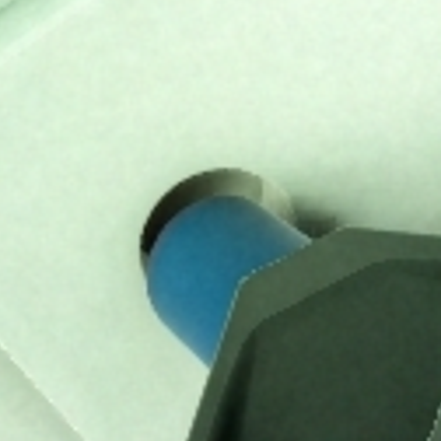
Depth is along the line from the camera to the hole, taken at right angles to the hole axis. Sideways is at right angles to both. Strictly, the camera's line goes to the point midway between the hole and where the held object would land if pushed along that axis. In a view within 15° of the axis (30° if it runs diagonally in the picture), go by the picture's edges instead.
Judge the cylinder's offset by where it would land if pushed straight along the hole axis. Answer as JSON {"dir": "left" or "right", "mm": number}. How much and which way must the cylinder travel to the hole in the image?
{"dir": "right", "mm": 1.5}

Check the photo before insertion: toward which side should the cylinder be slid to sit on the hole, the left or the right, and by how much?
The right, 1.5 mm

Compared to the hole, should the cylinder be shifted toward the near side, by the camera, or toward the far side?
Toward the near side, 0.7 mm.

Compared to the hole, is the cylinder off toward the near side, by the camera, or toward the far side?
Toward the far side, 0.7 mm.

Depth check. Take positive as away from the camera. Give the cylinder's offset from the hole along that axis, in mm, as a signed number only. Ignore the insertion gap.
+0.7

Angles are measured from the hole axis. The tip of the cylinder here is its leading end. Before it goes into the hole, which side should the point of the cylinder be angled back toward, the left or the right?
It should be angled back toward the right.
